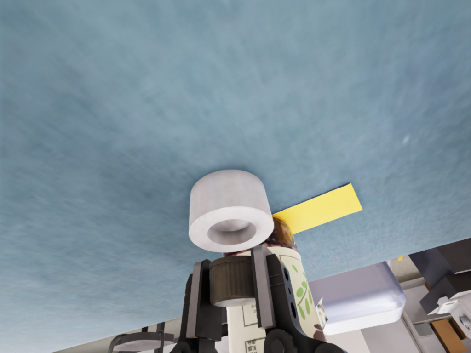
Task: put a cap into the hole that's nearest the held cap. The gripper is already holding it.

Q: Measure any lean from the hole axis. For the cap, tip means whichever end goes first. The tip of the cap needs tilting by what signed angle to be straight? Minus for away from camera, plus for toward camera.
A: -7°
